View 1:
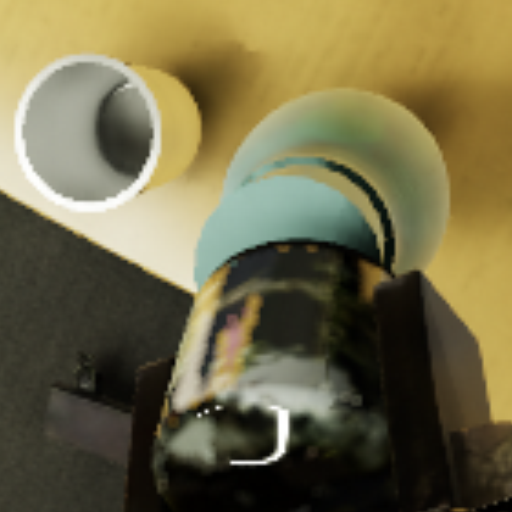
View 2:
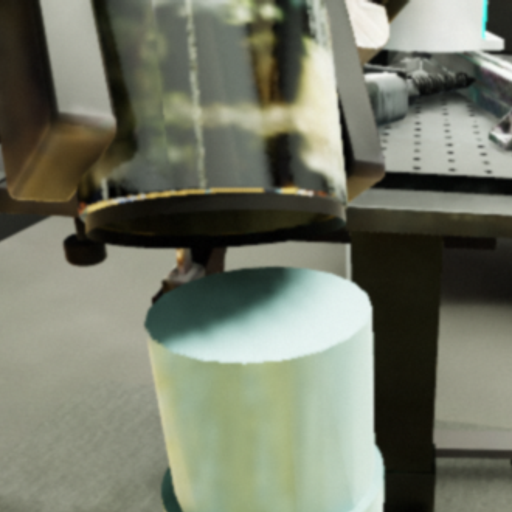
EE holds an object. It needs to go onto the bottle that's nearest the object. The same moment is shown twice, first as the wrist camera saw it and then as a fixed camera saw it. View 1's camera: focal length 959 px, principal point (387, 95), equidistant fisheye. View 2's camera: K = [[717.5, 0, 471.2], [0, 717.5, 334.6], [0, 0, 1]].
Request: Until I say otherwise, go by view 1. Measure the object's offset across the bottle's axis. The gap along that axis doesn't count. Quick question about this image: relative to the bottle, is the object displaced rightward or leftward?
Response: It's displaced rightward.

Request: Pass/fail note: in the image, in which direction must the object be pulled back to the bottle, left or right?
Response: Left

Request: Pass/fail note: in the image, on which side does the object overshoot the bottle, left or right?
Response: Right

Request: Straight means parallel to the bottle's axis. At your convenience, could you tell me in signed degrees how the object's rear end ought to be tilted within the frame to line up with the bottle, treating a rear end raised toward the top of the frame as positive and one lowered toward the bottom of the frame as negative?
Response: +29°

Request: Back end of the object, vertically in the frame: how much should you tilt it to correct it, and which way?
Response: 29°, up

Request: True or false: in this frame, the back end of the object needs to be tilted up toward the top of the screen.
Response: True

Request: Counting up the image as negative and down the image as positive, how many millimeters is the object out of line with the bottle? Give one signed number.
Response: +8 mm

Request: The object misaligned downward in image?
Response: Yes

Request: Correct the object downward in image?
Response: No
